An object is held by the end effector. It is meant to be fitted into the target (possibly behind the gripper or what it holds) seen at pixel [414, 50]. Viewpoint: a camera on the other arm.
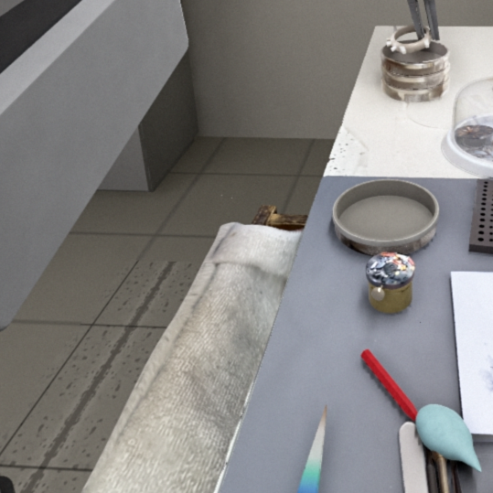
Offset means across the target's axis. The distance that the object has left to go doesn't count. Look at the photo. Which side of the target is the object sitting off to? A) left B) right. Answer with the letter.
A
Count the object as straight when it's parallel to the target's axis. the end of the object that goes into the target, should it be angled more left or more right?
left
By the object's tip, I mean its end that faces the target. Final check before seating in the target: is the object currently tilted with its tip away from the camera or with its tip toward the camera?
It is tilted with its tip 13° away from the camera.
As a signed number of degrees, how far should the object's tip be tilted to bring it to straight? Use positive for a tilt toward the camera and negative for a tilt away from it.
+13°
